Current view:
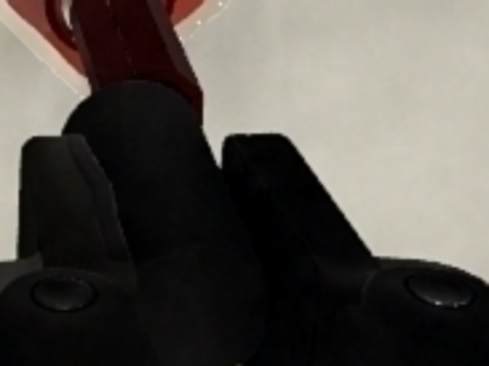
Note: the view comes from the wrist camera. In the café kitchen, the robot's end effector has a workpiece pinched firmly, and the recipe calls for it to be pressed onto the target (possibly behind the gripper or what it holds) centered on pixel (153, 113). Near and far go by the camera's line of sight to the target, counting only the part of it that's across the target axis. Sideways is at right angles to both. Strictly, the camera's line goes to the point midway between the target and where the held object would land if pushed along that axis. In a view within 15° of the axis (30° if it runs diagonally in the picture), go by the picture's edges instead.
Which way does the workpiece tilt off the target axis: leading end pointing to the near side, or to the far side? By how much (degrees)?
1° to the far side
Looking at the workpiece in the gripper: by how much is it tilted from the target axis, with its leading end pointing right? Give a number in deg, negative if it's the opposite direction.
0
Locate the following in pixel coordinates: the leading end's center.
(130, 142)
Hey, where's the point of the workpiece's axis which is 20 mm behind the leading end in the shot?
(161, 236)
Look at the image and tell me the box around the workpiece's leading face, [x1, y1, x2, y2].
[59, 79, 200, 202]
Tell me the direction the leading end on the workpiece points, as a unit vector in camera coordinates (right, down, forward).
[-0.02, -0.45, 0.89]
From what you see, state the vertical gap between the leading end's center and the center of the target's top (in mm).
4.3
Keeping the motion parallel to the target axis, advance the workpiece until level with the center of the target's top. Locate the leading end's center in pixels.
(123, 123)
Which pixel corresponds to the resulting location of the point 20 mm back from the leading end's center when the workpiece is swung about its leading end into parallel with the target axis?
(163, 238)
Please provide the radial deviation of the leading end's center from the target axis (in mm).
3.8
